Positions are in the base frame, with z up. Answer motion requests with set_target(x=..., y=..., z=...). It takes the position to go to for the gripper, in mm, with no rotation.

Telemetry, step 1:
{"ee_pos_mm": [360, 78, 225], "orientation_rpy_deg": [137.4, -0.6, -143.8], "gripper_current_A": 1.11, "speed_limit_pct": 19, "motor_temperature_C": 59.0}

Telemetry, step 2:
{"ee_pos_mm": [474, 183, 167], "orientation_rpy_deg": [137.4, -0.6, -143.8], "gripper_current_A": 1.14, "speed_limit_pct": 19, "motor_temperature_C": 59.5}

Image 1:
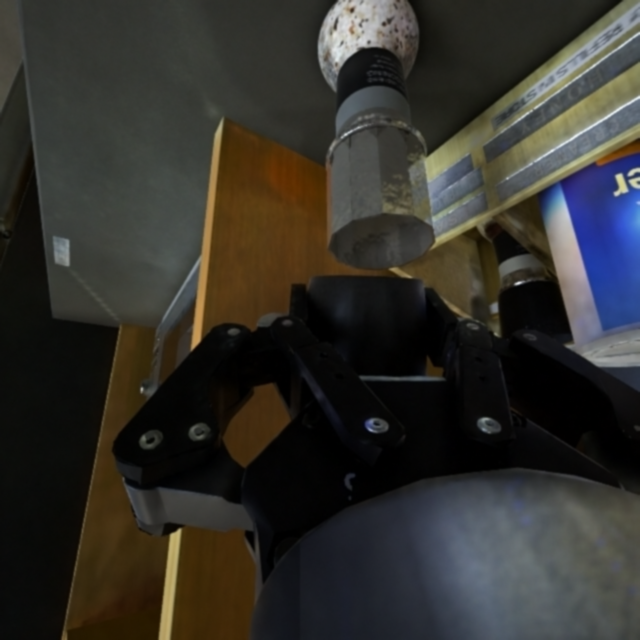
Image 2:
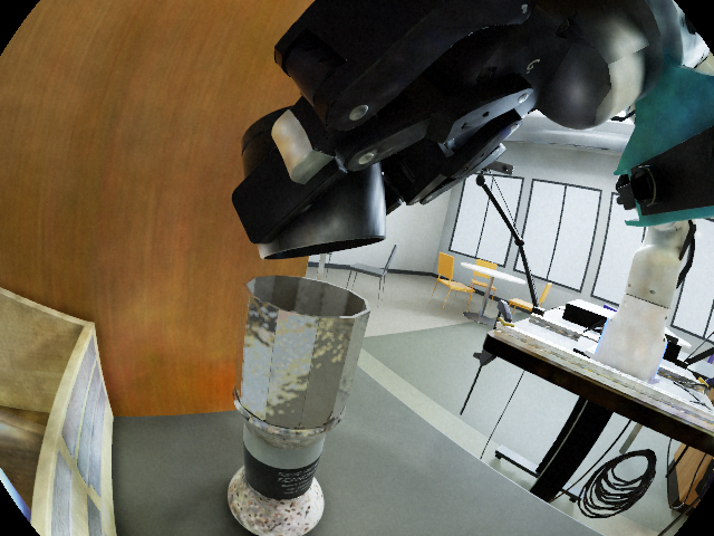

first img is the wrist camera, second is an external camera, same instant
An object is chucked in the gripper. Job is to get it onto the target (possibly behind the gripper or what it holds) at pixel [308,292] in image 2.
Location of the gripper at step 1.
[360, 78, 225]
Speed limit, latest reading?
19%
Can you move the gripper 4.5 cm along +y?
set_target(x=474, y=228, z=167)
